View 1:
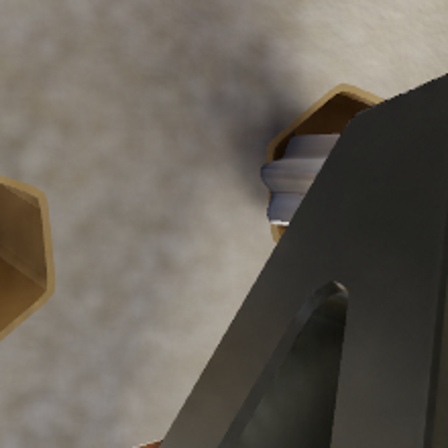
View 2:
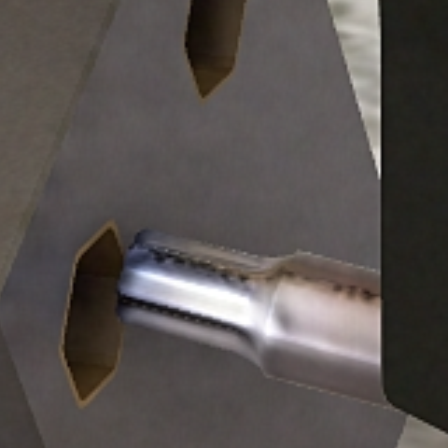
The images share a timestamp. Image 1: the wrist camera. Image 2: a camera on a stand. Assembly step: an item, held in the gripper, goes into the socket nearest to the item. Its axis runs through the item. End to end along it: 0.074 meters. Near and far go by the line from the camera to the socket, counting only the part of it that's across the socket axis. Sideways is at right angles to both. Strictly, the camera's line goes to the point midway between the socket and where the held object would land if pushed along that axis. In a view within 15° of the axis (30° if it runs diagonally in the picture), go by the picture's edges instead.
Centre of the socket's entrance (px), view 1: (346, 177)
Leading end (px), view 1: (300, 186)
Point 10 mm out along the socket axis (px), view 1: (412, 206)
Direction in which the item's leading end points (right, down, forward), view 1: [-0.48, 0.01, 0.88]
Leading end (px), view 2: (126, 273)
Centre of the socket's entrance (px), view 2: (96, 313)
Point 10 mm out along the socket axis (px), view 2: (207, 328)
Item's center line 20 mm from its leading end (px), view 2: (354, 332)
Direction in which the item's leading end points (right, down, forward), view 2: [-0.96, -0.25, 0.14]
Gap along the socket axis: 1 mm
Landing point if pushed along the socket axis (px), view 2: (115, 271)
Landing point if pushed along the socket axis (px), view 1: (294, 183)

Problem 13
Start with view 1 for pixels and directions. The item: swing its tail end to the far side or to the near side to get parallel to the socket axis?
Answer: Far side

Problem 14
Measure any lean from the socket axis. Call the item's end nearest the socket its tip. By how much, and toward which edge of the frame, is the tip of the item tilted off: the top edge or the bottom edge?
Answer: 11° toward the bottom edge

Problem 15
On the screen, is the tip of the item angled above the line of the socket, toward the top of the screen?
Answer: No

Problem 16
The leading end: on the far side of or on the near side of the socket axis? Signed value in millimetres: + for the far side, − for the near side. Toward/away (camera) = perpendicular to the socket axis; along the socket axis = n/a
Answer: -4
